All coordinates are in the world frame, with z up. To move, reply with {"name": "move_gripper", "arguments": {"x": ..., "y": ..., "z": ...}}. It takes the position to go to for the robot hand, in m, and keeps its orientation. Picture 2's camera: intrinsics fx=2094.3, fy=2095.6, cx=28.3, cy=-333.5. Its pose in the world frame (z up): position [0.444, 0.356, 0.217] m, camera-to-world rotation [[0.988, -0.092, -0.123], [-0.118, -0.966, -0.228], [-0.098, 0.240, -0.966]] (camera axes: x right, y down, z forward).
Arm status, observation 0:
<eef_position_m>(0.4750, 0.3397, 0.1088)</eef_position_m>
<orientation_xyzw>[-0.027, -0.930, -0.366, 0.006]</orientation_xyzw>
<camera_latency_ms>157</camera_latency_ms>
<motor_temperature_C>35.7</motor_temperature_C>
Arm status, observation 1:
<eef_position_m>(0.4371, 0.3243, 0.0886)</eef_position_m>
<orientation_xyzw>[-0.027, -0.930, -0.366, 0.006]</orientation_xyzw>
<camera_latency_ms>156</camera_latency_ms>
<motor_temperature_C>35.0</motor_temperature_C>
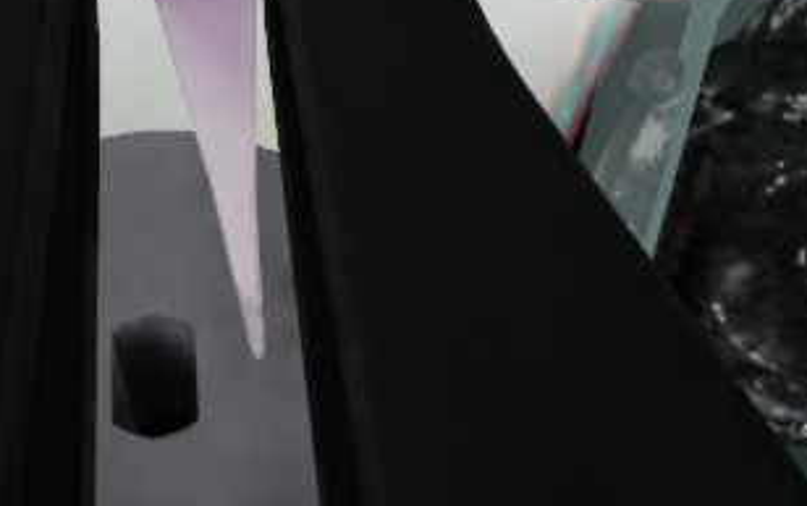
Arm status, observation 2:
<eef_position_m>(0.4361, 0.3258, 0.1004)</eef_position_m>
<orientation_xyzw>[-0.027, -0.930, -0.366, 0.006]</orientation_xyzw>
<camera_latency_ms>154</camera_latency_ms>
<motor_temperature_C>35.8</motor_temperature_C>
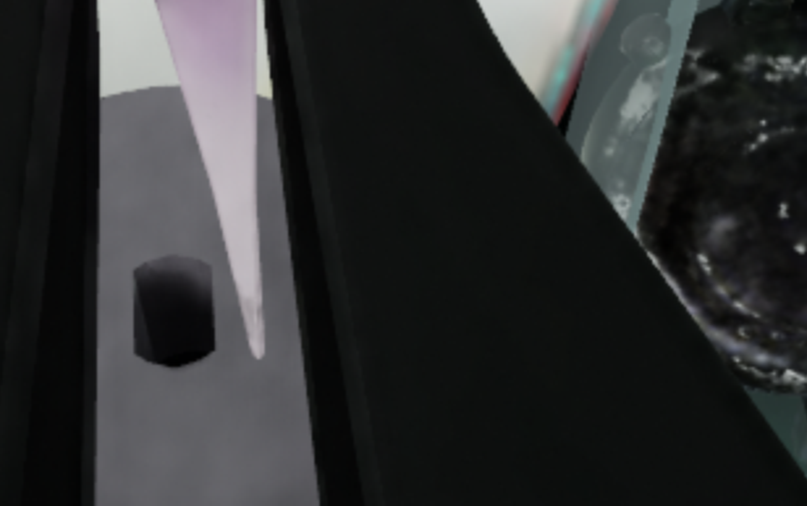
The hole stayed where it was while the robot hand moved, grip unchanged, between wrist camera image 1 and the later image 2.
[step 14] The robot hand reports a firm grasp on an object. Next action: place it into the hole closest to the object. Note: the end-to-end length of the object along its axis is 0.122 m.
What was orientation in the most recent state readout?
[-0.027, -0.930, -0.366, 0.006]
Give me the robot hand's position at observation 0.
(0.4750, 0.3397, 0.1088)
